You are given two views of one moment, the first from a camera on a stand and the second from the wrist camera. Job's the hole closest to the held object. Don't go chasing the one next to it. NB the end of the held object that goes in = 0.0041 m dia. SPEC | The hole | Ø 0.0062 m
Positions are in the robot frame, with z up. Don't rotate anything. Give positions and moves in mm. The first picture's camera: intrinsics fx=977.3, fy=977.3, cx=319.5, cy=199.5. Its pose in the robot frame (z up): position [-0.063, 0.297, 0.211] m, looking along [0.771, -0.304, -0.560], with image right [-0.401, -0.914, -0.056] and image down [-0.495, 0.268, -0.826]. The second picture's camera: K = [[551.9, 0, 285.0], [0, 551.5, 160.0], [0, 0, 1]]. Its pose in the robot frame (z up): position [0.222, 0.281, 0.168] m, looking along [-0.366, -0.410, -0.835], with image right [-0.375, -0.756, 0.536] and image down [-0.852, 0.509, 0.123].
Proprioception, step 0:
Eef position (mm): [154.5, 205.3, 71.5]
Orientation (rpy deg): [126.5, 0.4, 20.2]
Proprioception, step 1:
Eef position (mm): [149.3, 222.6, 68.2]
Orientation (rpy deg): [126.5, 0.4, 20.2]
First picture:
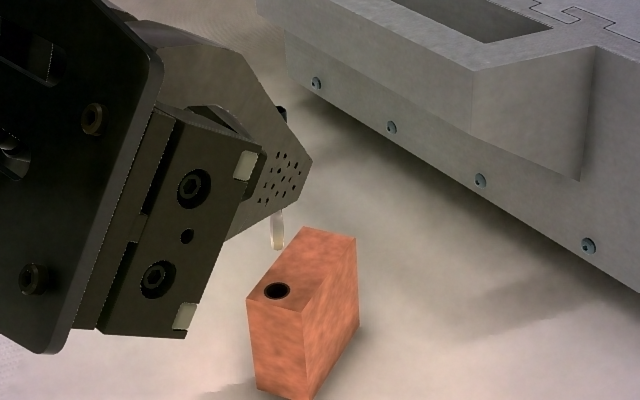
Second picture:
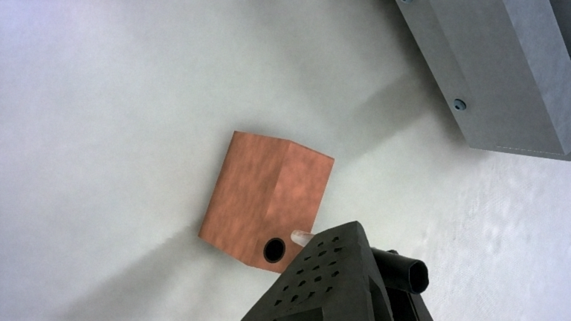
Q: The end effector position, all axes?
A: [149.3, 222.6, 68.2]
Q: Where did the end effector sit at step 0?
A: [154.5, 205.3, 71.5]
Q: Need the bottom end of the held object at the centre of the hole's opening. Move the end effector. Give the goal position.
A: [143.4, 226.0, 58.4]
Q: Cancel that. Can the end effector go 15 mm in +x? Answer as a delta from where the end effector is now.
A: [15.0, 0.0, 0.0]
